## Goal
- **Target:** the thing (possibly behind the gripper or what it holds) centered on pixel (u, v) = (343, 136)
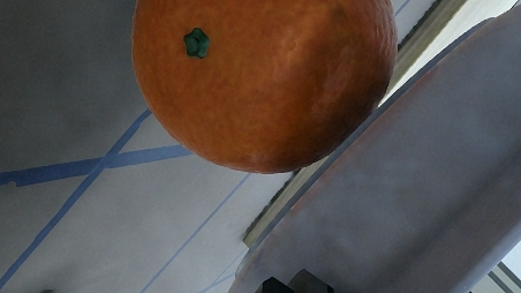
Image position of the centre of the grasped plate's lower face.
(367, 151)
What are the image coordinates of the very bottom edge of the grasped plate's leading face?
(239, 278)
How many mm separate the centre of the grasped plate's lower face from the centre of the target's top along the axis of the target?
8.1 mm
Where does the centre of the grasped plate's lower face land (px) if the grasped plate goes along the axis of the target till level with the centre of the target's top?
(347, 131)
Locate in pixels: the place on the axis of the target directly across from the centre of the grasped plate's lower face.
(363, 156)
